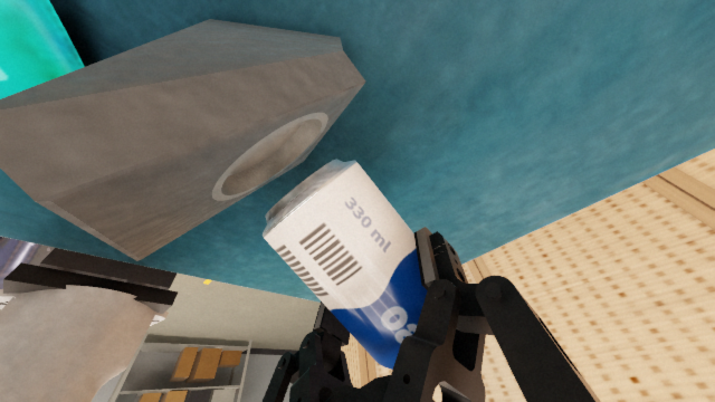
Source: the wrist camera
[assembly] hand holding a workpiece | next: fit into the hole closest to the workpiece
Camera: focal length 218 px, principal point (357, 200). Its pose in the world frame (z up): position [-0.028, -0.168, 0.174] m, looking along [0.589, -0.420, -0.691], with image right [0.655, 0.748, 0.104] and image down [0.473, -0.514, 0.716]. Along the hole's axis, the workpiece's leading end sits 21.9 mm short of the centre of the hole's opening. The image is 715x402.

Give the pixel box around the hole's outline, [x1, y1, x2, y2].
[221, 119, 321, 195]
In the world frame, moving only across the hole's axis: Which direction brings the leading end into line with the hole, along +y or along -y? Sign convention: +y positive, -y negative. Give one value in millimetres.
-4
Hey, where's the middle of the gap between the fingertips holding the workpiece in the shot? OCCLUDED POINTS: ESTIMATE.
(381, 264)
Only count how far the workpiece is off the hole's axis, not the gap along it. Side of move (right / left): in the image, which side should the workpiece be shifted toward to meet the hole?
Left
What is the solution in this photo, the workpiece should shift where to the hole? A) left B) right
A
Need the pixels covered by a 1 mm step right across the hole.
1.8
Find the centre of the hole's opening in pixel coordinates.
(276, 158)
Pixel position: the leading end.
(302, 186)
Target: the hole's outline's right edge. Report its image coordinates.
(321, 125)
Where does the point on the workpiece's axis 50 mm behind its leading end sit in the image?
(358, 252)
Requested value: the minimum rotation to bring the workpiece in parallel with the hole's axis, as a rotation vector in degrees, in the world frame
[0, 0, 0]
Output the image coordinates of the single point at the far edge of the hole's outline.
(284, 167)
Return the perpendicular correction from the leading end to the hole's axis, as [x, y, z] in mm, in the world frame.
[1.9, -3.6, -2.8]
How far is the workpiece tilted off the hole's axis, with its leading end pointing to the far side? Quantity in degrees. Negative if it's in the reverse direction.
0
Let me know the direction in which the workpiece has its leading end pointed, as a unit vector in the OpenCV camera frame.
[-0.63, -0.77, -0.12]
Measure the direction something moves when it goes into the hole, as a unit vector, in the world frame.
[-0.84, -0.02, -0.54]
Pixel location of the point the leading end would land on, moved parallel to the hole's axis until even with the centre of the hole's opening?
(276, 155)
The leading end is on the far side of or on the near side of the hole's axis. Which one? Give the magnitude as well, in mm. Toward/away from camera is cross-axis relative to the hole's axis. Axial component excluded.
Unclear from this view: somewhere between 9 mm to the near side and 2 mm to the far side. A closer look or another angle would help.
